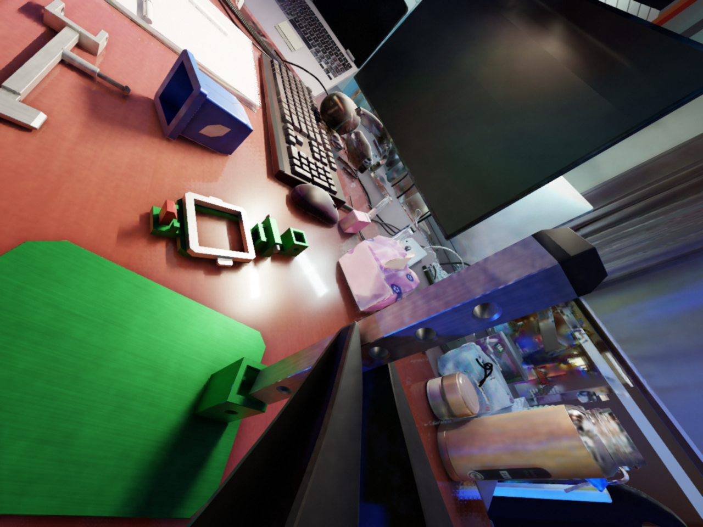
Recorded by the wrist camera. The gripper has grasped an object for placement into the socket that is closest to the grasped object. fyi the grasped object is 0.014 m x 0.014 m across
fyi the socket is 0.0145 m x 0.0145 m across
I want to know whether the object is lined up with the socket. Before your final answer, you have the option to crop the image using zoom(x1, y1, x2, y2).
zoom(210, 350, 320, 460)
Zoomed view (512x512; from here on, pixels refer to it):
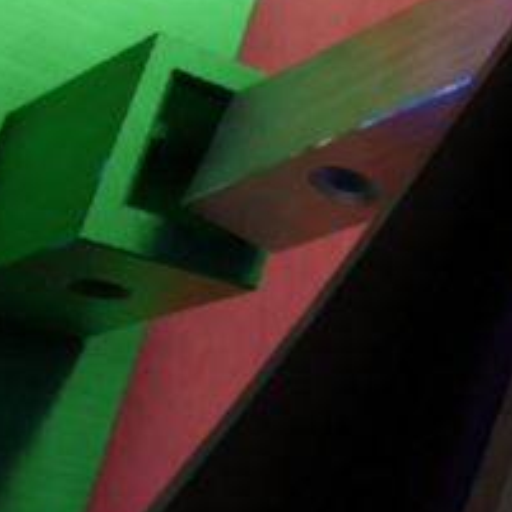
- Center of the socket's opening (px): (206, 157)
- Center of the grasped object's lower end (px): (243, 176)
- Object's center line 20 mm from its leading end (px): (333, 138)
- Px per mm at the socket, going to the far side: 7.9
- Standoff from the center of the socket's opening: 1.3 mm
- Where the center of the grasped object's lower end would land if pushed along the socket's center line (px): (237, 178)
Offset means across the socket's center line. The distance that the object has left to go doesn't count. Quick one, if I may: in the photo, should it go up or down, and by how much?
Up, 3.7 mm
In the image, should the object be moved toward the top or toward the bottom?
Top
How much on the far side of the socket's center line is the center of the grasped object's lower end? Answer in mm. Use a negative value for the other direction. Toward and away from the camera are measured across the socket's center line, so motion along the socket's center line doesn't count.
3.4
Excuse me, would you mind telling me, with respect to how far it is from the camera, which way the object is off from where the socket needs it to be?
Too far from the camera
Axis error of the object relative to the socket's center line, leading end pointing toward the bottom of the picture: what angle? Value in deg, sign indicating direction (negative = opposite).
1
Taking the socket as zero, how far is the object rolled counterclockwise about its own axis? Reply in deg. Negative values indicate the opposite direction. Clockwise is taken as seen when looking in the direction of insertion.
-9
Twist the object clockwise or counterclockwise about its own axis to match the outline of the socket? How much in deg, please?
9° counterclockwise
